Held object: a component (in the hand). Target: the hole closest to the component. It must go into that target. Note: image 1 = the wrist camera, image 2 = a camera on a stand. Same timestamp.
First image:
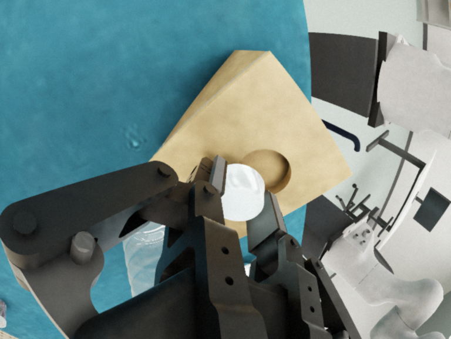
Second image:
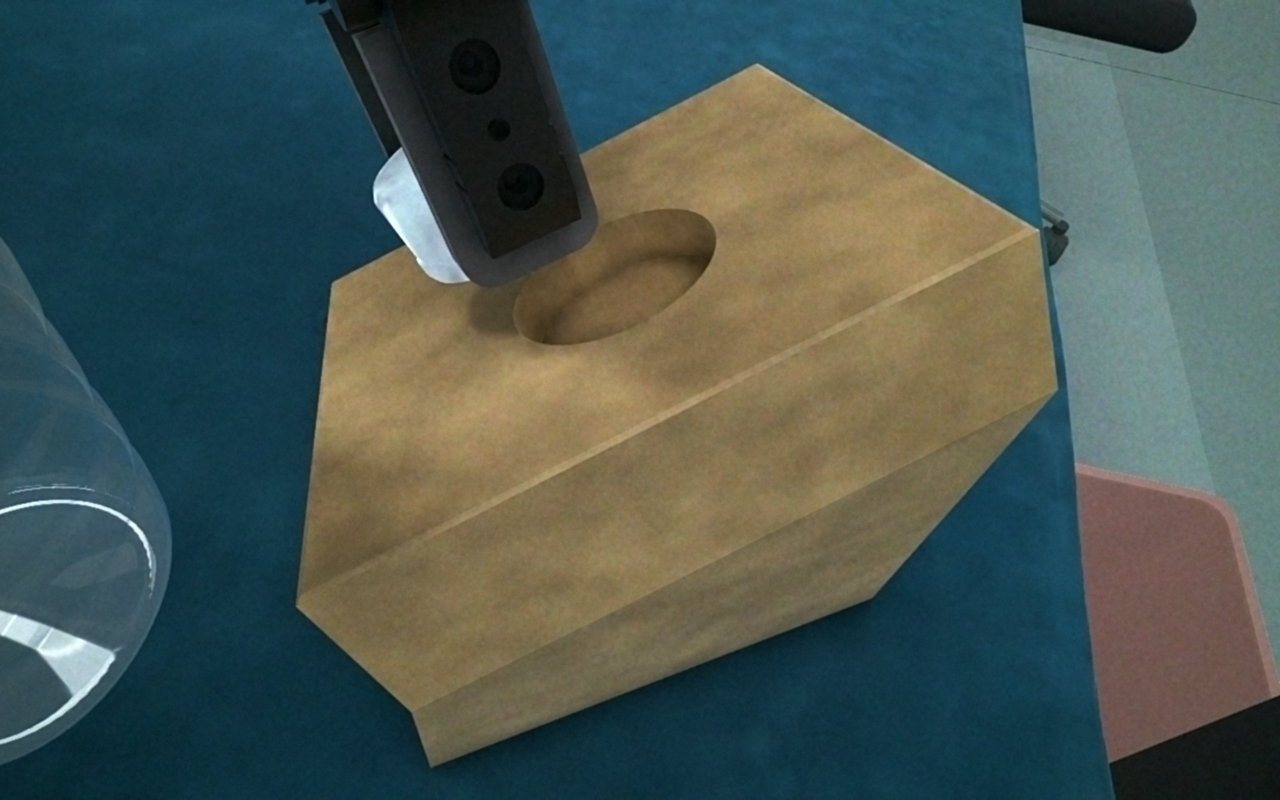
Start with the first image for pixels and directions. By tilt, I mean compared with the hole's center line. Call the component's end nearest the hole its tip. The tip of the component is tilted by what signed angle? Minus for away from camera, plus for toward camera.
+3°
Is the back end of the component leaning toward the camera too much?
No
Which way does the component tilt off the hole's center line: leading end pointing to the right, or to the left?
Right
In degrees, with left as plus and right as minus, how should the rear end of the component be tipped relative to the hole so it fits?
-4°
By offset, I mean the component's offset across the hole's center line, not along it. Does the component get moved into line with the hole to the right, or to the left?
right
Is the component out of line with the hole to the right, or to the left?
left
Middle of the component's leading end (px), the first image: (238, 185)
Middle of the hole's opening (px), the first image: (263, 174)
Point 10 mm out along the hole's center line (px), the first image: (264, 183)
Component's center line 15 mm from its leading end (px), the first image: (235, 201)
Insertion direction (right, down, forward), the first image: [0.11, -0.53, 0.84]
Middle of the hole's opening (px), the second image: (611, 272)
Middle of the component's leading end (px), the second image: (505, 221)
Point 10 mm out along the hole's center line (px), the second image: (587, 223)
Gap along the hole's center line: 12.5 mm
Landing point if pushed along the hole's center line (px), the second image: (538, 279)
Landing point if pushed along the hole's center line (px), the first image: (239, 173)
